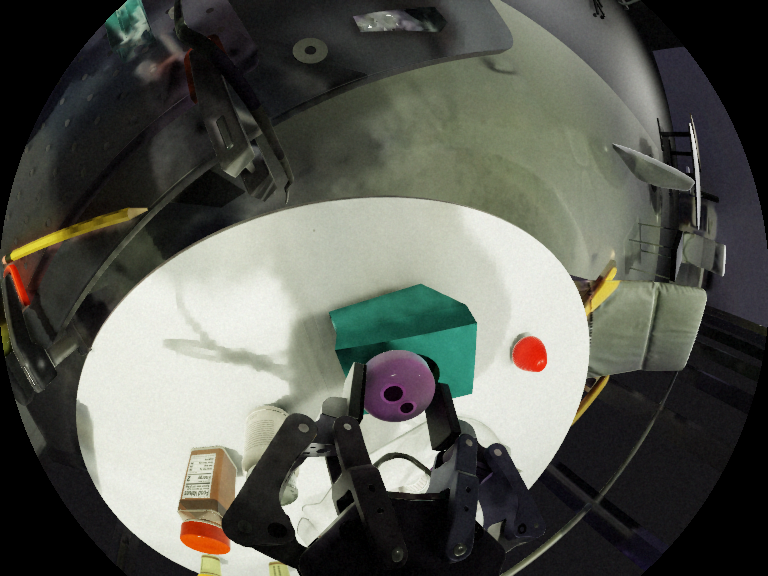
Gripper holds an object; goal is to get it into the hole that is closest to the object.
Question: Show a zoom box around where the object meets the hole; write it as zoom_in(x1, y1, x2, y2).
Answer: zoom_in(300, 270, 470, 440)
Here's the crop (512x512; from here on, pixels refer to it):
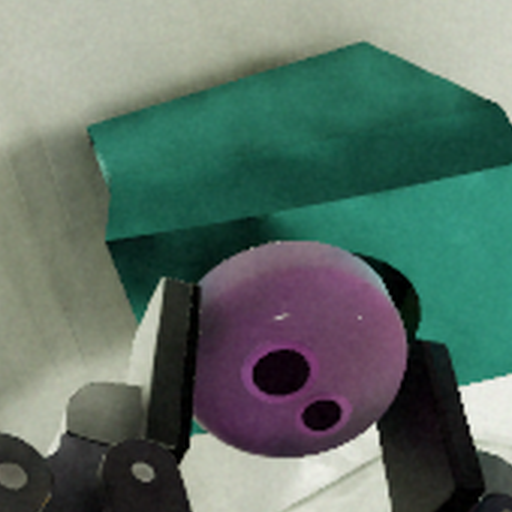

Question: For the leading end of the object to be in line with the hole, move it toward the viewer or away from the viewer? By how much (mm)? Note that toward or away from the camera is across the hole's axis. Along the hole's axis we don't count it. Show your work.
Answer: Leading end at [284, 334], hole at [312, 331]
Gap along the axis ≈ 13.7 mm
Pushed straight in, it lands at [277, 287]
Its miss has a component of 48.6 px toward the viewer
Scale that way ≈ 2.99 px/mm
Offset = 48.6 / 2.99 = 16.3 mm
Final answer: 16.3 mm away

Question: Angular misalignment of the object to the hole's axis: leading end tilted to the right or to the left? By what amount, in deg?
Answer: 4° left

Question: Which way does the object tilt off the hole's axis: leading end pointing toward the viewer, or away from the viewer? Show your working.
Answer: If it were straight, the object would be seen about 49° from end-on
It's seen about 35° from end-on
Its back end leans 49 - 35 = 14° toward the viewer, so its leading end points away from the viewer
Final answer: Away

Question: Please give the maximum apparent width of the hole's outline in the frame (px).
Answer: 221

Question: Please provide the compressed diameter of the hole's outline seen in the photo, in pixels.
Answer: 142

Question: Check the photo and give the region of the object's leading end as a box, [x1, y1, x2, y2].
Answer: [173, 238, 392, 417]

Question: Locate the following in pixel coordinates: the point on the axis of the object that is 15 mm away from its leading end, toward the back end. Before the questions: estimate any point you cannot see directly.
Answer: [295, 378]

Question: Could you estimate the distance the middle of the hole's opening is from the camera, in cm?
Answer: 18.7 cm

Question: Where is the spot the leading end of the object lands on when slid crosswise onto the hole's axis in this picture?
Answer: [319, 377]
